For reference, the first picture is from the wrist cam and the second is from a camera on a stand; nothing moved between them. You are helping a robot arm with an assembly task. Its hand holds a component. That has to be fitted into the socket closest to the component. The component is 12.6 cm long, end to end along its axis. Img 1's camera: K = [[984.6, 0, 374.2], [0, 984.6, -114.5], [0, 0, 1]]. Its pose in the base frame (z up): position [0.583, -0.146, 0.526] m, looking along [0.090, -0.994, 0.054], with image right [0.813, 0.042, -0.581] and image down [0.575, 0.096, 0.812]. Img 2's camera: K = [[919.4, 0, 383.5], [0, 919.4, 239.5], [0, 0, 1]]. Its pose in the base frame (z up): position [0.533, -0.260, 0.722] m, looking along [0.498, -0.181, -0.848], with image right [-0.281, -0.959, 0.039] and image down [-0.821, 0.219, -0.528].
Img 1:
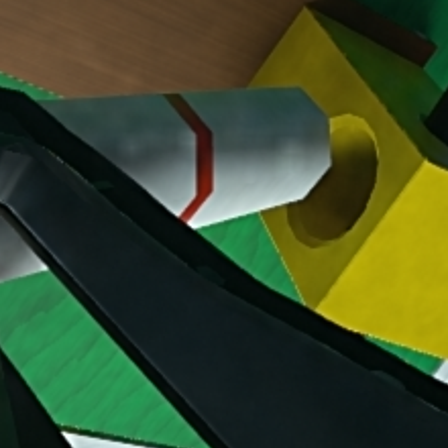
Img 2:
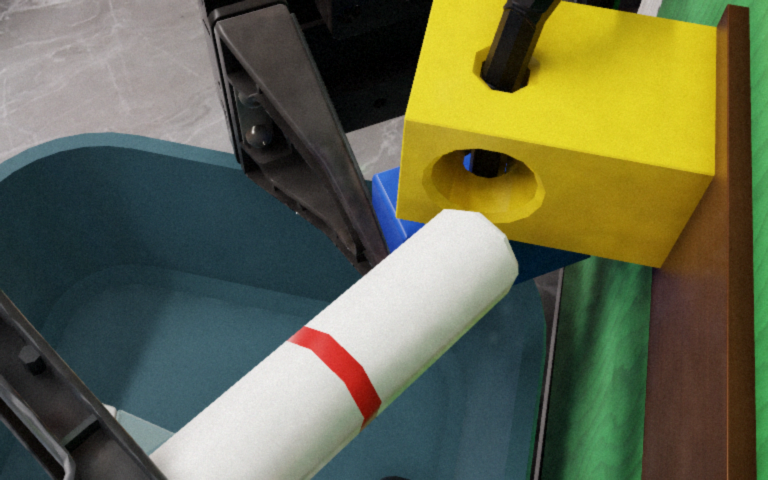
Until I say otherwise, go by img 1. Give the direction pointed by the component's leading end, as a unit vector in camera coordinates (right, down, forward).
[0.40, 0.16, 0.90]
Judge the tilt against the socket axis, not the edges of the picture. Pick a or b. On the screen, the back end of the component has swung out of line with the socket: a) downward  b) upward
a
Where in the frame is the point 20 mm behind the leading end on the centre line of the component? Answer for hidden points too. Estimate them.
(223, 151)
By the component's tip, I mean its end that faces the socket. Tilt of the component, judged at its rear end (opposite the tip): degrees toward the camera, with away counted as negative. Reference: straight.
29°
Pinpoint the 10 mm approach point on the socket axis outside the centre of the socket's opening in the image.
(287, 161)
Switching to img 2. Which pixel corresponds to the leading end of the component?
(483, 245)
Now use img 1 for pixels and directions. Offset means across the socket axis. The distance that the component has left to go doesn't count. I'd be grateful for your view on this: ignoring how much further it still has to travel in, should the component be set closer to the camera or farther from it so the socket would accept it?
closer
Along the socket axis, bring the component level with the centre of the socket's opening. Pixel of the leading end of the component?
(334, 161)
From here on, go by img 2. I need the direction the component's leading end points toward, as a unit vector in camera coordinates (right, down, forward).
[0.69, -0.57, 0.45]
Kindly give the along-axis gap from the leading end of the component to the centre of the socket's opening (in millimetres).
11.0
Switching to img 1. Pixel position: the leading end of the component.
(287, 141)
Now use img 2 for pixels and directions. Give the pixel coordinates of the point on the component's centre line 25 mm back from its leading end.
(389, 327)
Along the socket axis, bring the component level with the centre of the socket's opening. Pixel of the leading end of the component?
(491, 197)
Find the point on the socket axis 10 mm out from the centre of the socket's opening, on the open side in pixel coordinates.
(474, 231)
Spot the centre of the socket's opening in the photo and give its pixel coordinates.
(482, 187)
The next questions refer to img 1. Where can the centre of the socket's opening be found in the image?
(331, 178)
